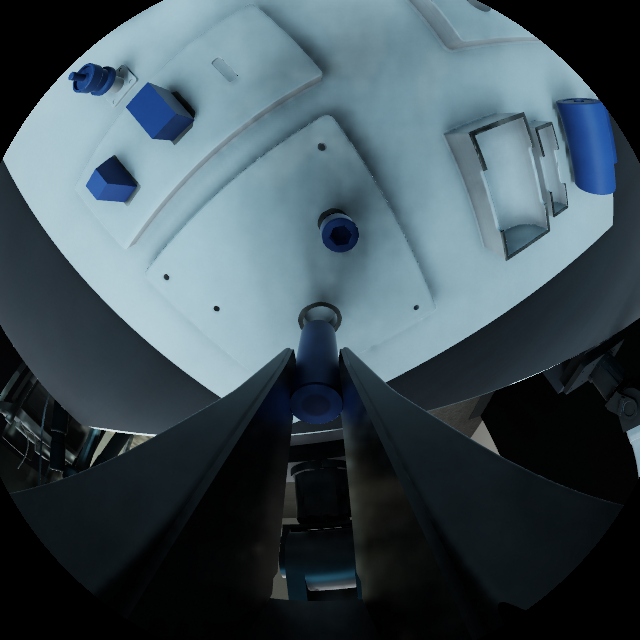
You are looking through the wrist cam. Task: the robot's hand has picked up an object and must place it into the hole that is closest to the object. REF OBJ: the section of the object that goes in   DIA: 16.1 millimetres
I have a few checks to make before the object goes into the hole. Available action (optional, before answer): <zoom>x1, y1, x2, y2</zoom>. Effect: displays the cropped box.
<zoom>200, 220, 440, 460</zoom>
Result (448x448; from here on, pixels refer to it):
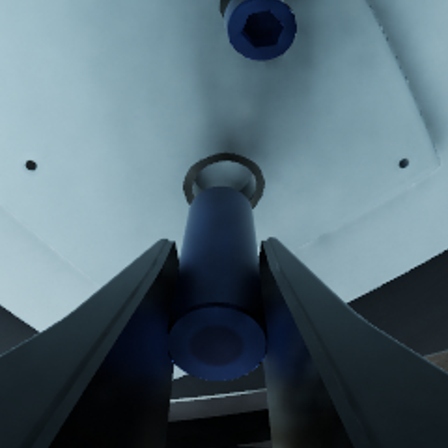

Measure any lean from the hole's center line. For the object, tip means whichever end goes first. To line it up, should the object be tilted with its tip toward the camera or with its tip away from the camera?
Tilt it 16.1° with its tip toward the camera.

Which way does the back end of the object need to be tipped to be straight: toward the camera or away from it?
The back end needs to be tipped away from the camera.

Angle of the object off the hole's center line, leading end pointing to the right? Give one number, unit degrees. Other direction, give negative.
2.9

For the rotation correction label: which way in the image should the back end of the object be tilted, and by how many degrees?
Right, 2.9°

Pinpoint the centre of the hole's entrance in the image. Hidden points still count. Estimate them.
x=224, y=188

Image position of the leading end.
x=220, y=215

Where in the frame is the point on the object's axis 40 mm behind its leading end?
x=218, y=310

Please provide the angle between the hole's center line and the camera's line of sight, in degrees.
36.3 degrees

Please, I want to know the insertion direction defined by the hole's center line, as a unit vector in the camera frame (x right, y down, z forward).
[-0.08, -0.58, 0.81]

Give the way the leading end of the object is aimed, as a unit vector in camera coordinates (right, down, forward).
[0.00, -0.34, 0.94]

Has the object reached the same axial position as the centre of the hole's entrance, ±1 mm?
no

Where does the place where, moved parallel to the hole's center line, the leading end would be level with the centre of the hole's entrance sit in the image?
x=217, y=187

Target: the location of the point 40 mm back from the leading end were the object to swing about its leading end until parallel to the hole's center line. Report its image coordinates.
x=236, y=352

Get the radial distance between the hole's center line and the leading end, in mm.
2 mm
